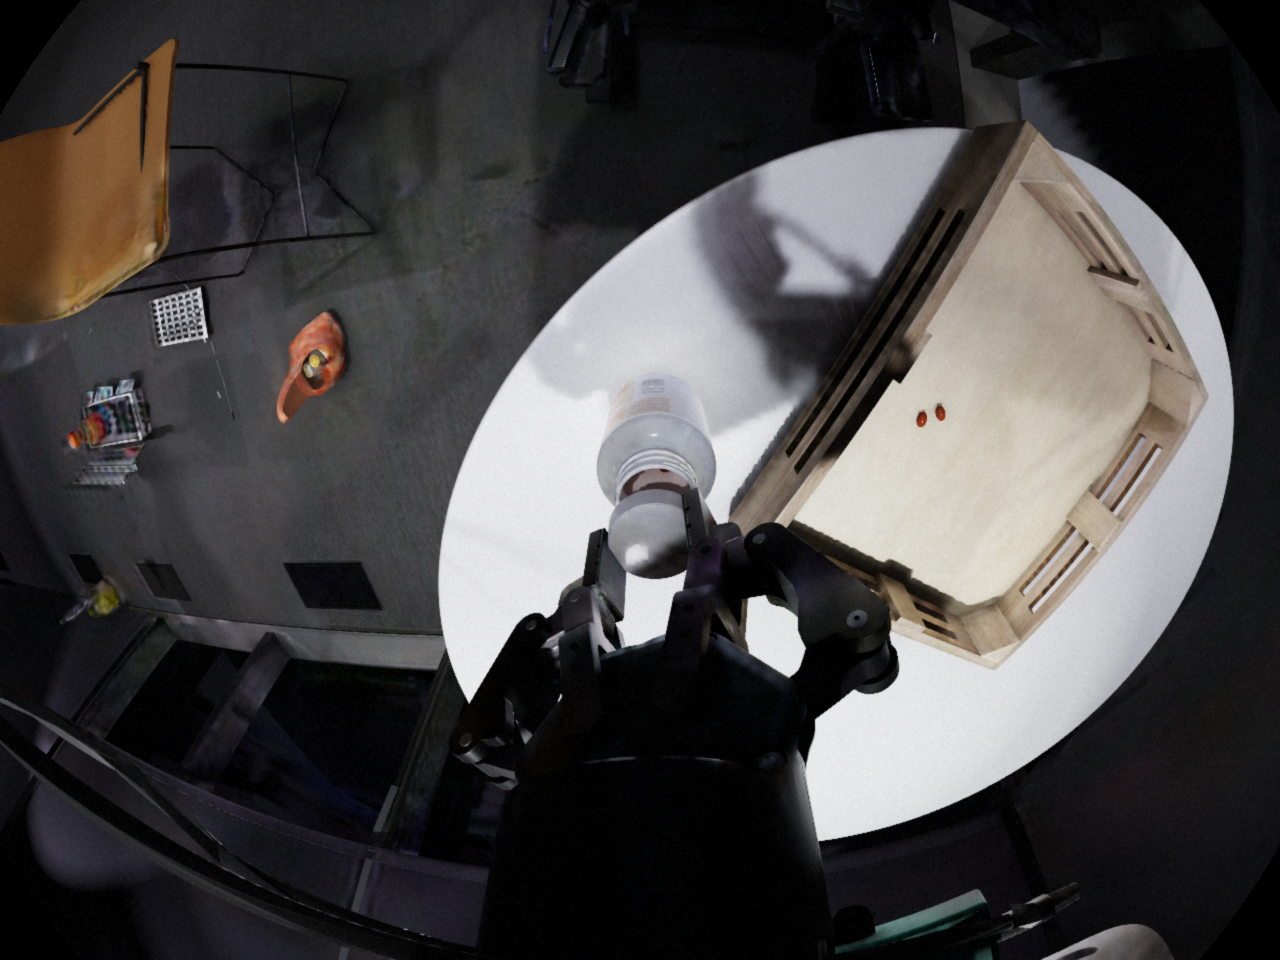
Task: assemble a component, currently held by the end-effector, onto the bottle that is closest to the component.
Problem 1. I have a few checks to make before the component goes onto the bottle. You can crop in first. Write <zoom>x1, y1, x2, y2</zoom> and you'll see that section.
<zoom>570, 410, 780, 620</zoom>
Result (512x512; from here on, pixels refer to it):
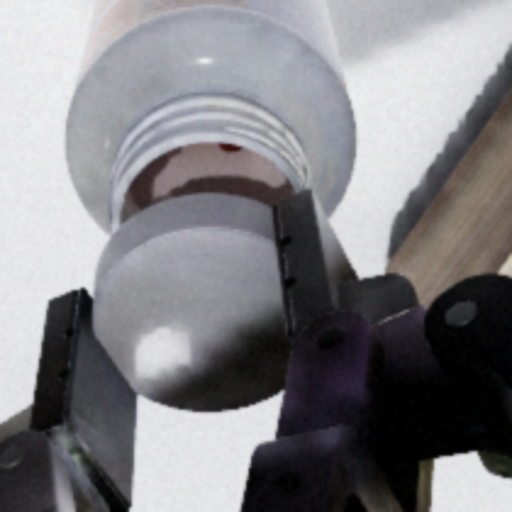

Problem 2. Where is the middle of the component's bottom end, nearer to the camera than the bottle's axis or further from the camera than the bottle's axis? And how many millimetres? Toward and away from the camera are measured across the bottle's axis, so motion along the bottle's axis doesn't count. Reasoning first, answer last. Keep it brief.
Leading end at [208, 288], bottle at [210, 221]
Gap along the axis ≈ 3.6 mm
Pushed straight on, it lands at [208, 277]
Its miss has a component of 55.5 px further from the camera
Scale that way ≈ 4.79 px/mm
Offset = 55.5 / 4.79 = 11.6 mm
Final answer: Further, 11.6 mm

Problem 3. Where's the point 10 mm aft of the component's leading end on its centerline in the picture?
[209, 323]

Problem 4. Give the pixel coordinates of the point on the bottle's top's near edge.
[211, 132]

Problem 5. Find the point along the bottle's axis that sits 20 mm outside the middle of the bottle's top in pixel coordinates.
[210, 288]

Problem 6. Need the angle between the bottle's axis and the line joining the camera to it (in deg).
32 deg

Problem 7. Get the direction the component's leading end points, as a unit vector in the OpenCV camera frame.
[0.01, -0.51, 0.86]

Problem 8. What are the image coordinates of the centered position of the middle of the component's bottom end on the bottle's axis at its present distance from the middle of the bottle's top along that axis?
[210, 232]
